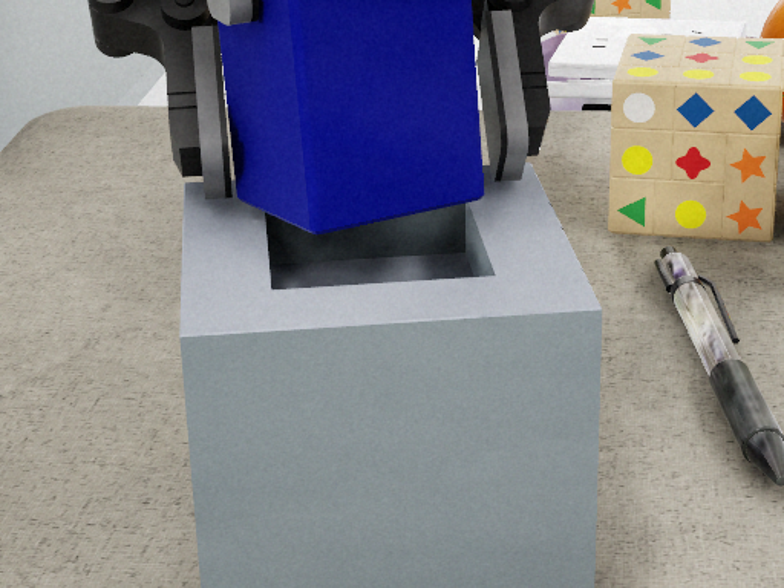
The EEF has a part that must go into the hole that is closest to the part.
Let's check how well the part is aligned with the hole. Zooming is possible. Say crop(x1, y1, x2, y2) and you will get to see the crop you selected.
crop(60, 0, 500, 440)
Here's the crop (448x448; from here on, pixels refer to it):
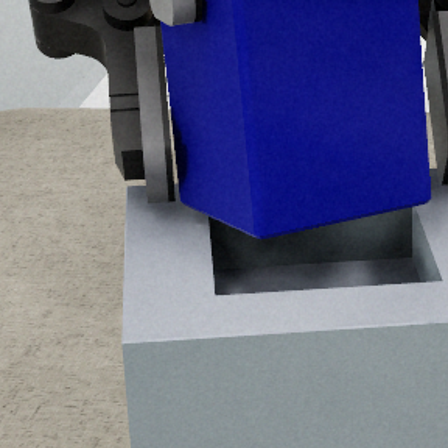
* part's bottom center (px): (303, 203)
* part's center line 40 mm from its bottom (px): (288, 31)
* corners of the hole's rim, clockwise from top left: (206, 211), (412, 197), (444, 281), (214, 297)
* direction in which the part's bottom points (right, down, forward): [0.08, 0.95, 0.30]
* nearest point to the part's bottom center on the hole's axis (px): (318, 224)
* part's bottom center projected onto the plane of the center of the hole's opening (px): (304, 223)
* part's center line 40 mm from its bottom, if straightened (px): (296, 36)
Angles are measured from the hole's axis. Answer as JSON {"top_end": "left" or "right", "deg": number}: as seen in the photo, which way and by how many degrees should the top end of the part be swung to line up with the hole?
{"top_end": "right", "deg": 2.7}
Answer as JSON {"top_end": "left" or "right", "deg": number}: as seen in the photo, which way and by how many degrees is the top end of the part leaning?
{"top_end": "left", "deg": 2.7}
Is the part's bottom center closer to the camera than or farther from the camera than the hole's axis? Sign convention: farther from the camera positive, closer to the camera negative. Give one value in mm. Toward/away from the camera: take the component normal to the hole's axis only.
12.7
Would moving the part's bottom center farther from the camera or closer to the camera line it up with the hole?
closer
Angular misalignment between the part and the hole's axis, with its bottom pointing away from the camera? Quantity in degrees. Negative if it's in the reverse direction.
-7.6
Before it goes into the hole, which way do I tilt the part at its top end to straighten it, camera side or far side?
Camera side
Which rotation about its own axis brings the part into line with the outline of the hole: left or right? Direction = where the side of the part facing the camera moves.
left
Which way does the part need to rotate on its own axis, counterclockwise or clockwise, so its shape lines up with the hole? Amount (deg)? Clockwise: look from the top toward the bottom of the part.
clockwise, 22.9 degrees
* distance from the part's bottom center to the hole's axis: 13.2 mm
